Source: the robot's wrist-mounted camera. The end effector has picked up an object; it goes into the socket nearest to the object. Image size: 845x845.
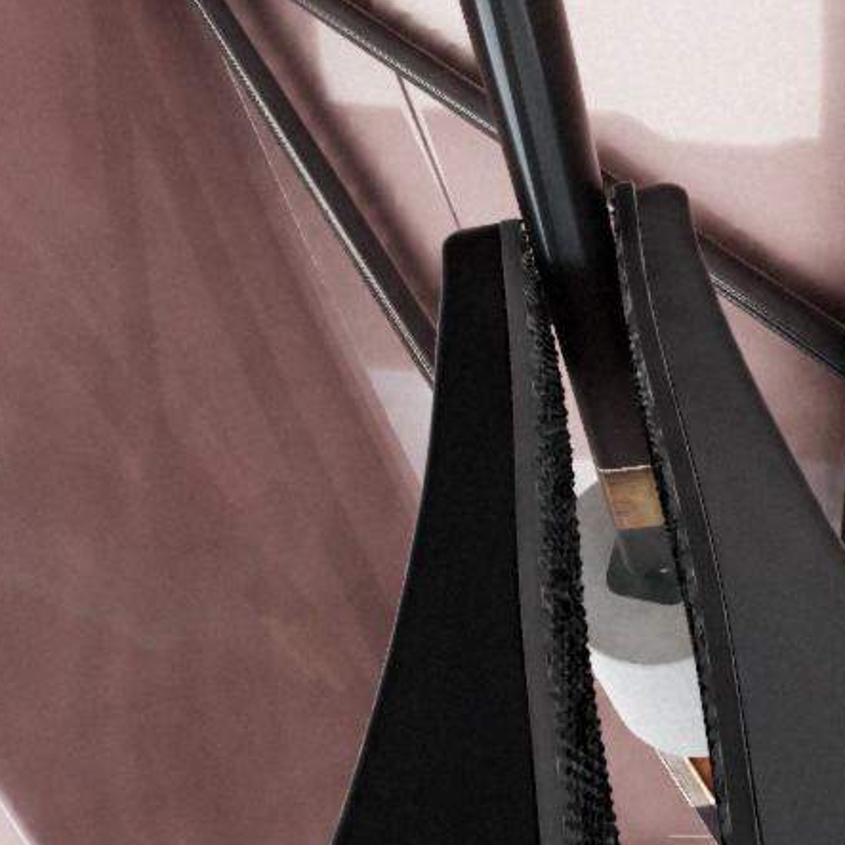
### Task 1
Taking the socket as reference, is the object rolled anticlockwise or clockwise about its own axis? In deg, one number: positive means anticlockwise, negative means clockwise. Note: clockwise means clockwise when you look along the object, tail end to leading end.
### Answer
19
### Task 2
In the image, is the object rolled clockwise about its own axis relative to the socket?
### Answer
No
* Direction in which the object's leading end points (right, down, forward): [0.12, 0.52, 0.85]
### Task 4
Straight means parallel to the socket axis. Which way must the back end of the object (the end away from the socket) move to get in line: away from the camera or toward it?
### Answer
Away from the camera
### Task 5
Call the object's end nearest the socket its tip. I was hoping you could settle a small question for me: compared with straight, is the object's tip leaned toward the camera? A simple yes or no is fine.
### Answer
No
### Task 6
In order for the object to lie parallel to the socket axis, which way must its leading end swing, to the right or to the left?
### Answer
Right
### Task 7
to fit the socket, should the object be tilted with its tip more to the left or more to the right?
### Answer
right
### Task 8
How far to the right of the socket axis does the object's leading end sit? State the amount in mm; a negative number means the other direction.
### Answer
0
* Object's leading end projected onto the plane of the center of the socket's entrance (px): (653, 555)
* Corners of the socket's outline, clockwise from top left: (622, 511), (704, 526), (685, 609), (601, 592)
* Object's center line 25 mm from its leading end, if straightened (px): (619, 467)
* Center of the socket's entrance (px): (653, 559)
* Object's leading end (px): (650, 546)
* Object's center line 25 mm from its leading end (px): (632, 478)
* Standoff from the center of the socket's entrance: 3 mm
